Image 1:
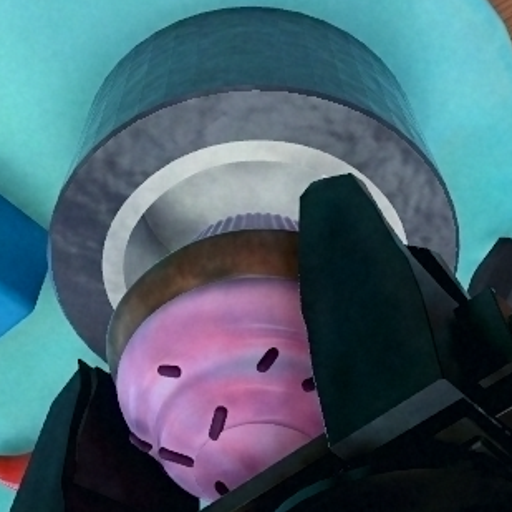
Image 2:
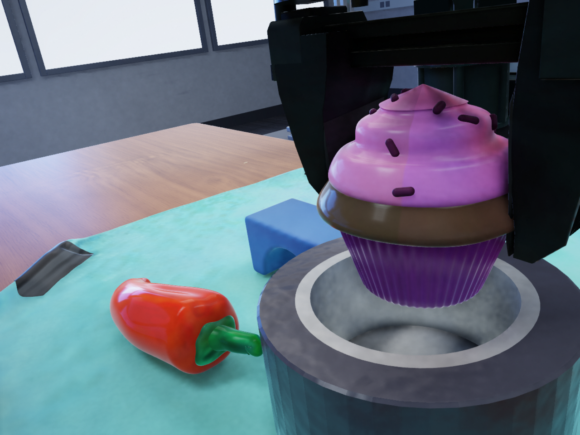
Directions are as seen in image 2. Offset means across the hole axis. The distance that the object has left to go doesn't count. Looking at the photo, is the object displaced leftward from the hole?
No

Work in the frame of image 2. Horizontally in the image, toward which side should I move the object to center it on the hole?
The left.

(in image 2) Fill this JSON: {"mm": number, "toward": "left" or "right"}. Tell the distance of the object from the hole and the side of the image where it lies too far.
{"mm": 2.7, "toward": "right"}
